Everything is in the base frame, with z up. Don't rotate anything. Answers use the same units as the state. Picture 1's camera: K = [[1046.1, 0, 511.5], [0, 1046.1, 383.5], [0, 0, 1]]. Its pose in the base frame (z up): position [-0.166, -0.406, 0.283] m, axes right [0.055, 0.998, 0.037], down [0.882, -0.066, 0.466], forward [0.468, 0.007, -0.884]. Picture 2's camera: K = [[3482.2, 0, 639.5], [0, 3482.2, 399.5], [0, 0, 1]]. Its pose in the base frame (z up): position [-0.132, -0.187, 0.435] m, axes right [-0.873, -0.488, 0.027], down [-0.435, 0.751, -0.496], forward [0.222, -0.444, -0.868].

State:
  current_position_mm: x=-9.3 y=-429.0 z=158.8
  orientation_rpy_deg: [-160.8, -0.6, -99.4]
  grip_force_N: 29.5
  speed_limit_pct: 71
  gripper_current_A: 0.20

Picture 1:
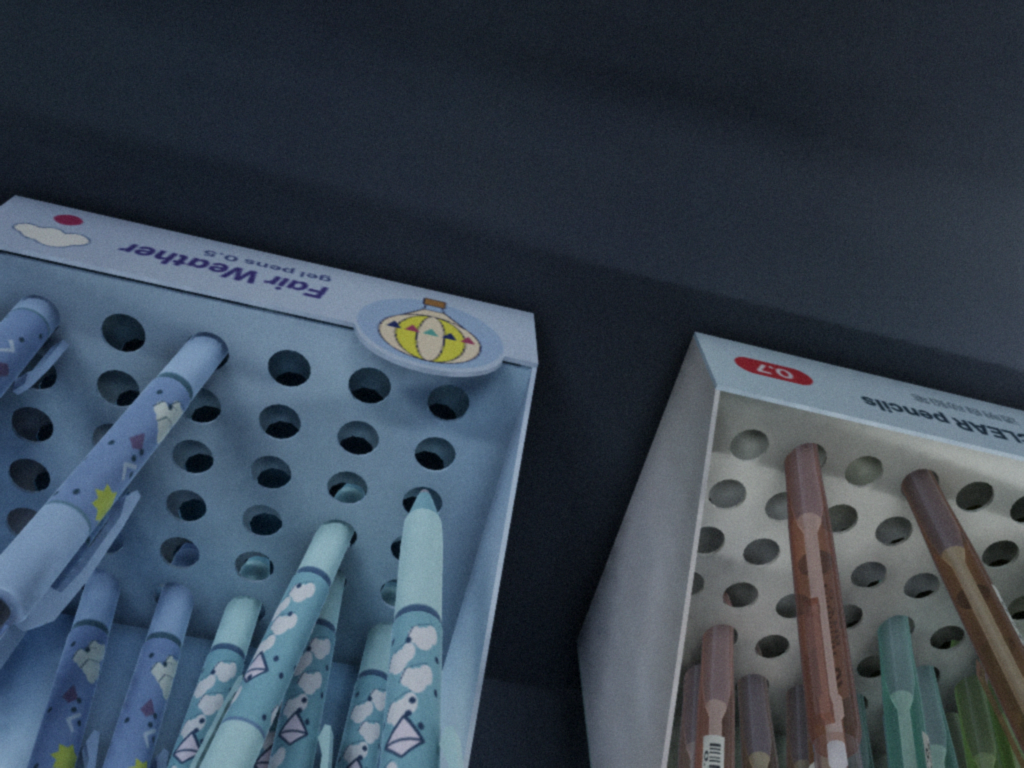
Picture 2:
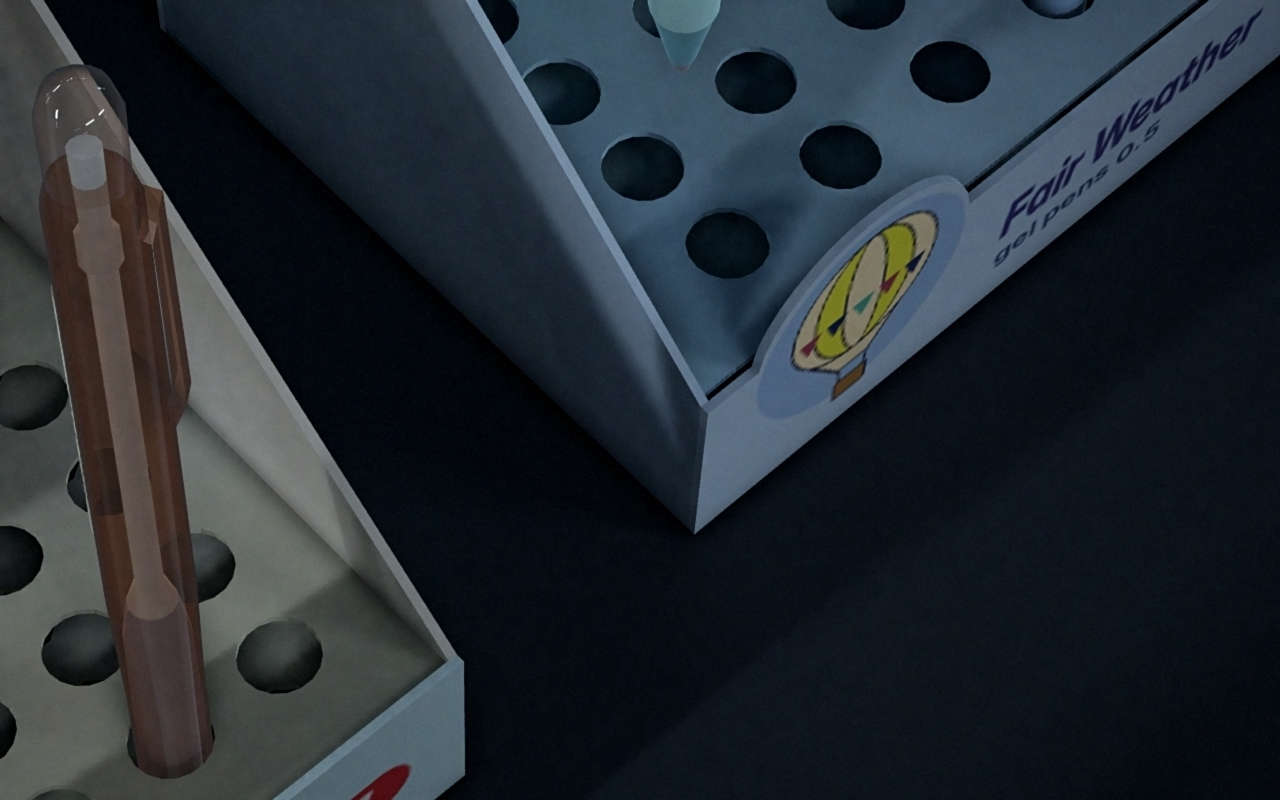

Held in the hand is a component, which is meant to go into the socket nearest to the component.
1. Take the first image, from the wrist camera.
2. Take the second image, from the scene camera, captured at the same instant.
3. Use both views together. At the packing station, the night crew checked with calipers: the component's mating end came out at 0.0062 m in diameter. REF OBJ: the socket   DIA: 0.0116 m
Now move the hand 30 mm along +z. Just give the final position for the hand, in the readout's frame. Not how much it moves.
x=-9.3 y=-429.0 z=188.8

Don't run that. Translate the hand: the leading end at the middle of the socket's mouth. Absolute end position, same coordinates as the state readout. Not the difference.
x=-5.1 y=-427.4 z=133.4

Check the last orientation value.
[-160.8, -0.6, -99.4]
